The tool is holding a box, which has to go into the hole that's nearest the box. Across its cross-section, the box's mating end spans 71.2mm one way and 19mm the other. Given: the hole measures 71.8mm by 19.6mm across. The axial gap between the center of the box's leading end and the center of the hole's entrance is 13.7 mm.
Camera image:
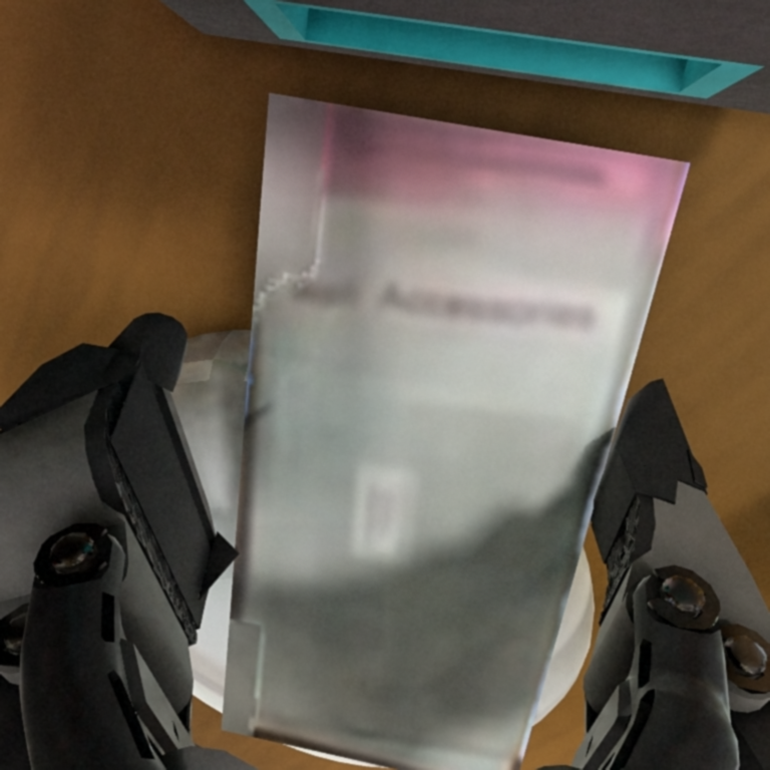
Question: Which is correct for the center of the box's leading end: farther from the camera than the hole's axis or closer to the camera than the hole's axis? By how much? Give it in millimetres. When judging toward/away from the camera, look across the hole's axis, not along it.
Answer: Farther, 0.3 mm
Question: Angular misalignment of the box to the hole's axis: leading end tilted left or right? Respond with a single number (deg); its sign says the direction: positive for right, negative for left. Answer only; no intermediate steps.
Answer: 1
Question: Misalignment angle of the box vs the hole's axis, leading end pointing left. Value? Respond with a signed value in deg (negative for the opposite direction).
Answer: -1
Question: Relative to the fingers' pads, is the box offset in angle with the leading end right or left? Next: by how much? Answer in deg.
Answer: Right, 9°
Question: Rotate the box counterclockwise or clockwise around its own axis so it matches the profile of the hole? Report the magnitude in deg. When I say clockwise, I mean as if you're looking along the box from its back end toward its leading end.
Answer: Counterclockwise, 1°
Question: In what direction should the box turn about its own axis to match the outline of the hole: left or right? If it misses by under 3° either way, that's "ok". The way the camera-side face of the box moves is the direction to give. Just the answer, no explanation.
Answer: ok
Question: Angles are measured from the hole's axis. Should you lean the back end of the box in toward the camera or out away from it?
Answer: toward
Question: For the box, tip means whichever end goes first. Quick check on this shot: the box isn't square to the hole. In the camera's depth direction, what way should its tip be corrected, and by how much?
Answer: Away from the camera, 2°
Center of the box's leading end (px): (473, 133)
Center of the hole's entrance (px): (489, 50)
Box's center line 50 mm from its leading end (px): (423, 391)
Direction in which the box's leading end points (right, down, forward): [0.16, -0.94, -0.30]
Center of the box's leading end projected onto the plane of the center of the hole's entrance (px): (488, 51)
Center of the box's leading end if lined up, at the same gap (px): (474, 133)
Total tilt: 2°
